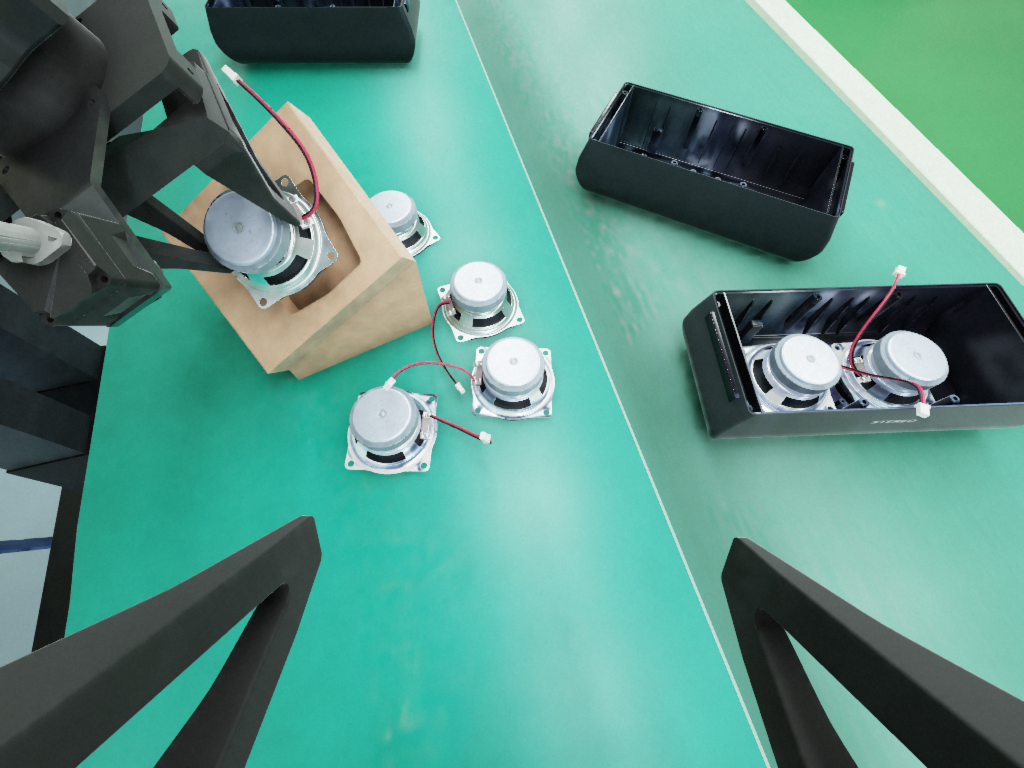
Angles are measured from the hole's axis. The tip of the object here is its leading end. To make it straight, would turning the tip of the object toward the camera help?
Yes

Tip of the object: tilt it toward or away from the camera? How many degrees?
Toward, 4°

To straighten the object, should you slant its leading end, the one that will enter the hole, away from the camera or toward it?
toward

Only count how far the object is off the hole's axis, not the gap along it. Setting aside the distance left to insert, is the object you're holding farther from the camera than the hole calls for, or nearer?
Farther

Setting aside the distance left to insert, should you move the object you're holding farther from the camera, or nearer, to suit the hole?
Nearer

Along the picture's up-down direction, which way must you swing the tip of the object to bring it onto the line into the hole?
Upward

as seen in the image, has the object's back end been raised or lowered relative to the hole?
it's been raised.

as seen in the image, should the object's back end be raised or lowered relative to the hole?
it should be lowered.
